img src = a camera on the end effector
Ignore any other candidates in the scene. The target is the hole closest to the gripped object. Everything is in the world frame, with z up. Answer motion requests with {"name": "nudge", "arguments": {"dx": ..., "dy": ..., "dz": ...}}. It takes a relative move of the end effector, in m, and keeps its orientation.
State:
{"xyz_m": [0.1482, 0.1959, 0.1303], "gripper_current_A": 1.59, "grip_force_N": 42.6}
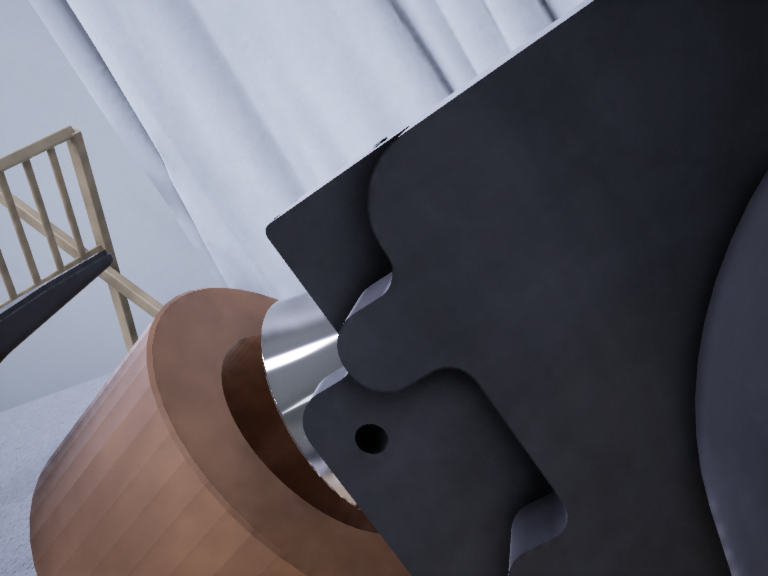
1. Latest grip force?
42.6 N

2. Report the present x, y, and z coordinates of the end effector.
[0.1482, 0.1959, 0.1303]
